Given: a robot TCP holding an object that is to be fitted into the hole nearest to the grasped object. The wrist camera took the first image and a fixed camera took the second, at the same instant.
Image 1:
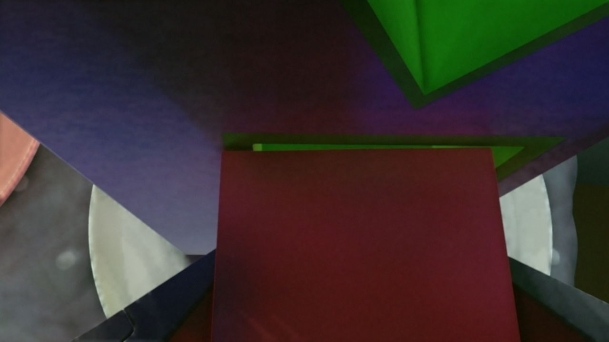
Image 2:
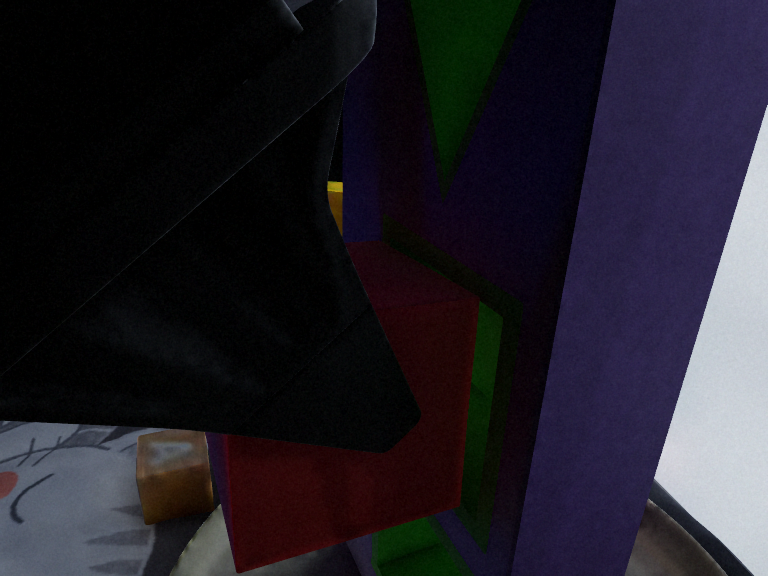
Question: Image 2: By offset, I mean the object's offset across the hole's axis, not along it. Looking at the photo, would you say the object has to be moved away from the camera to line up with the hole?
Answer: No
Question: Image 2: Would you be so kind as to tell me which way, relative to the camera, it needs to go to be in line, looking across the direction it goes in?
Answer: Toward the camera
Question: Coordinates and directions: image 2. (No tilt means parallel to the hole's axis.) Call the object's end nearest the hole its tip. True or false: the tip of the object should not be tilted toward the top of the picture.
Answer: False
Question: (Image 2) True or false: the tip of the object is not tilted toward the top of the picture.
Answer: True
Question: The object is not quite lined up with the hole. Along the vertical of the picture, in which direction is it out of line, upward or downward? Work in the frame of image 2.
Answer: Upward
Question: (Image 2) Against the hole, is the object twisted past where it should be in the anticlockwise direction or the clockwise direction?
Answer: anticlockwise
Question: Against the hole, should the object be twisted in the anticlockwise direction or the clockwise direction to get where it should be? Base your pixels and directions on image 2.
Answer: clockwise
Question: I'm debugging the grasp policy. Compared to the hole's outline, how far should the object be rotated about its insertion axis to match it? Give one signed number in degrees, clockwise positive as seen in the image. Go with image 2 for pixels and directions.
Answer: 5°
